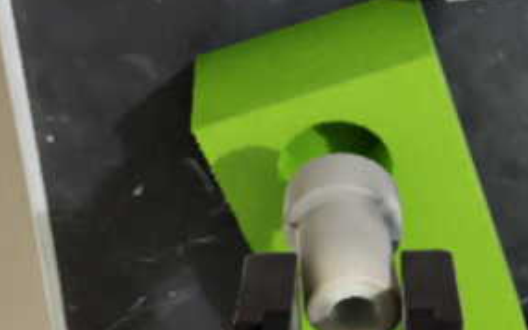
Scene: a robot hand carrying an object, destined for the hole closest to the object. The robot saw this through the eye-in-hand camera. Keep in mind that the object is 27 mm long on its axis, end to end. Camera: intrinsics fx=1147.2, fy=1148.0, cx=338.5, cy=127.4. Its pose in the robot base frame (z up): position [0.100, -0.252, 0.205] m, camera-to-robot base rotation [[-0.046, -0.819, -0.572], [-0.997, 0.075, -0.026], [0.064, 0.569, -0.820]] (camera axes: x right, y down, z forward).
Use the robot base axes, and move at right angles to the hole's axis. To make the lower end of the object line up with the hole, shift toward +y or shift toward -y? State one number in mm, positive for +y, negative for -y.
0.4
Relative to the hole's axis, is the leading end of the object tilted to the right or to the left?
Right
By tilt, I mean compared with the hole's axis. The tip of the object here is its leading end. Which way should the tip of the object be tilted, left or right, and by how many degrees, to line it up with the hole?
Left, 4 degrees
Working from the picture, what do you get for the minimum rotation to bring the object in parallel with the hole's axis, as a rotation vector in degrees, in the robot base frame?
[4, 1, 0]
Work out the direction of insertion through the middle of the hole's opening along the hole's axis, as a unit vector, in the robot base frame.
[0.00, 0.00, -1.00]
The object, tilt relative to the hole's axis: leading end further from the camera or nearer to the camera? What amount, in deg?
1° nearer
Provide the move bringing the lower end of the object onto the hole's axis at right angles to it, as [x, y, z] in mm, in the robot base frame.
[-9.3, 0.4, 0.0]
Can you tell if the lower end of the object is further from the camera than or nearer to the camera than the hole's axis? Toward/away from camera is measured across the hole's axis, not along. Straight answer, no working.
Nearer
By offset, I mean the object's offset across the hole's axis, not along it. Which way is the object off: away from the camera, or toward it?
toward
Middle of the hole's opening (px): x=335, y=169
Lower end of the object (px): x=342, y=198
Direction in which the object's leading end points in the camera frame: [0.01, -0.58, 0.81]
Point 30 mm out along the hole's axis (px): x=345, y=274
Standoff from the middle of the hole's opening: 20.8 mm
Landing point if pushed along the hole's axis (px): x=334, y=130
